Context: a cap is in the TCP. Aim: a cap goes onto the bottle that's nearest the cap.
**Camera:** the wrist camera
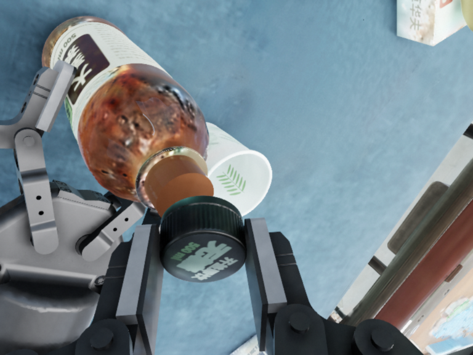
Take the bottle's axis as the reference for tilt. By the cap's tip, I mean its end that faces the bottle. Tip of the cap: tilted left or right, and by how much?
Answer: Right by 23°
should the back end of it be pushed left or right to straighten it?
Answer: right
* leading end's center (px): (202, 224)
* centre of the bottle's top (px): (186, 199)
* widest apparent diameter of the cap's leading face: 82 px
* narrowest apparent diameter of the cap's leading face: 54 px
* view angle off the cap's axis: 49 degrees
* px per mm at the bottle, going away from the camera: 1.8
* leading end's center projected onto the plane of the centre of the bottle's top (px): (186, 199)
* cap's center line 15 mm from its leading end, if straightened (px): (219, 251)
